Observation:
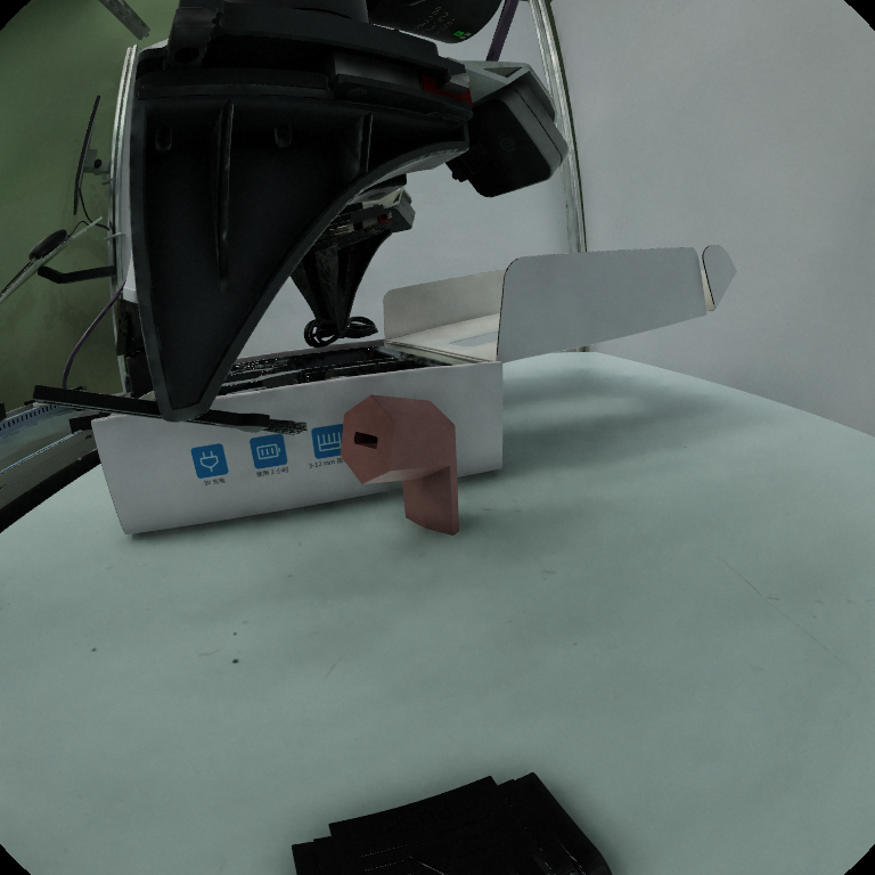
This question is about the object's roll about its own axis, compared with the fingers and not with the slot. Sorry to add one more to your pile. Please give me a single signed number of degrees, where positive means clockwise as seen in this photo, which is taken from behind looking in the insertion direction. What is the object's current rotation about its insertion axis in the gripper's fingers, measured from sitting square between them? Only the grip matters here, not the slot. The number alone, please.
-15
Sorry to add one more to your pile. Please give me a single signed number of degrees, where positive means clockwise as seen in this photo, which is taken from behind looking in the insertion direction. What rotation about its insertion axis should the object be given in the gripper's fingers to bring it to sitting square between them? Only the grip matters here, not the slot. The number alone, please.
15
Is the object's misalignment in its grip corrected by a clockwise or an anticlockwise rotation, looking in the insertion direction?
Clockwise
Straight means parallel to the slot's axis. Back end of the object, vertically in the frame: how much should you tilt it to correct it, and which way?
6°, down
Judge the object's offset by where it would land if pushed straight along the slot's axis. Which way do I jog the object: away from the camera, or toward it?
away
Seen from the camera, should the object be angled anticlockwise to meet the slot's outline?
No
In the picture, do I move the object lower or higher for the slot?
Move it lower in the picture.
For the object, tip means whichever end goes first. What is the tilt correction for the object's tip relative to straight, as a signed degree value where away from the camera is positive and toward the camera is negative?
+10°
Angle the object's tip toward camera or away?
away
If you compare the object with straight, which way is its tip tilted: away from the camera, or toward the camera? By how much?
Toward the camera, 10 degrees
